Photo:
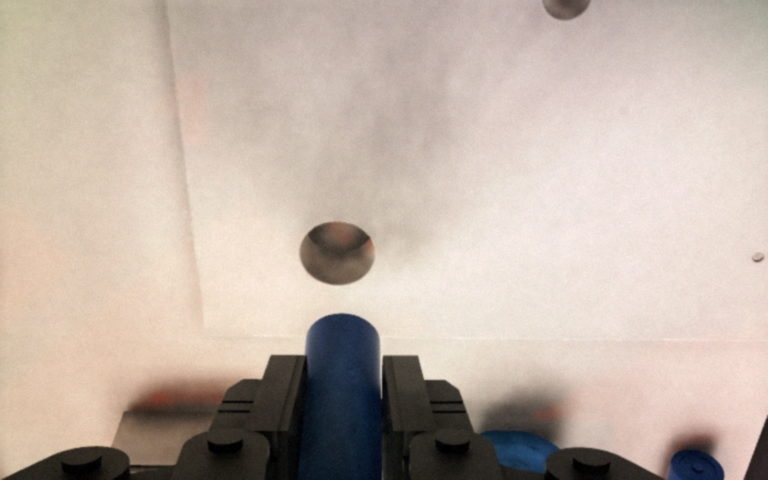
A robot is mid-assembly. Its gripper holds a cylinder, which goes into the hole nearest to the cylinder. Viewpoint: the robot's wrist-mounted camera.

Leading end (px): [343, 340]
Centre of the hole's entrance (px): [337, 254]
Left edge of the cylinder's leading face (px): [305, 338]
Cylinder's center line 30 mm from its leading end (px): [338, 451]
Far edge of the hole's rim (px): [335, 284]
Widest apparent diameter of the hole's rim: 75 px
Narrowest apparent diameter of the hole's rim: 62 px
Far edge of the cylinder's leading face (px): [341, 367]
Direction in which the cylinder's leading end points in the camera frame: [-0.01, -0.58, 0.82]
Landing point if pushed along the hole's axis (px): [345, 293]
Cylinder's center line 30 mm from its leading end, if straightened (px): [338, 444]
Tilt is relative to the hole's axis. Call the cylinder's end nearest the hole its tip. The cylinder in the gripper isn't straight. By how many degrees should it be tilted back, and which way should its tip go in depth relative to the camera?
3°, tip away from the camera
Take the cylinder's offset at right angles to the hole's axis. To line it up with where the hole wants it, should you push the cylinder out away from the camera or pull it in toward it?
Pull in
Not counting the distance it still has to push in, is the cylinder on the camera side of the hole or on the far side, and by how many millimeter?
On the far side, 10.7 mm.
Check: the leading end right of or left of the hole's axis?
Right
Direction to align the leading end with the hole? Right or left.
Left
